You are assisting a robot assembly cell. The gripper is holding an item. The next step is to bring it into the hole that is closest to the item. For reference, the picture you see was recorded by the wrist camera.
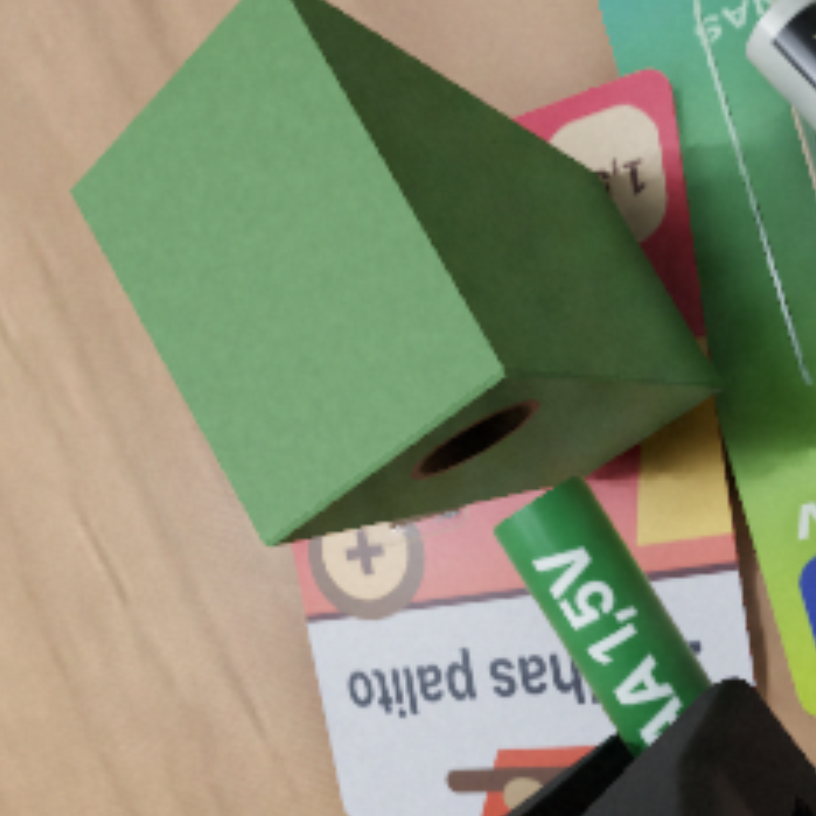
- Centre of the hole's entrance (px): [475, 440]
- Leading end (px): [535, 500]
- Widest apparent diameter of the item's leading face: 107 px
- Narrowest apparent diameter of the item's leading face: 5 px
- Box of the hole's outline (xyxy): [419, 405, 531, 474]
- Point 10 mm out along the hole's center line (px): [526, 530]
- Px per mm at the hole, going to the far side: 2.1
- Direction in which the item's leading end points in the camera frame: [-0.53, -0.85, -0.01]
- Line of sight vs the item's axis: 87.6°
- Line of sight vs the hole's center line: 78.3°
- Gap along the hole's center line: 7.8 mm
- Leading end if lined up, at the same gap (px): [515, 510]
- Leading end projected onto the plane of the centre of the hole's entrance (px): [495, 430]
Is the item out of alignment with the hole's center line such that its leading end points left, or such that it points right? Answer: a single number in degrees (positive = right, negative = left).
-2.3
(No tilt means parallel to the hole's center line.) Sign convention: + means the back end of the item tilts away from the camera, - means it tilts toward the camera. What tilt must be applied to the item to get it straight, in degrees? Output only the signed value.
-4.5
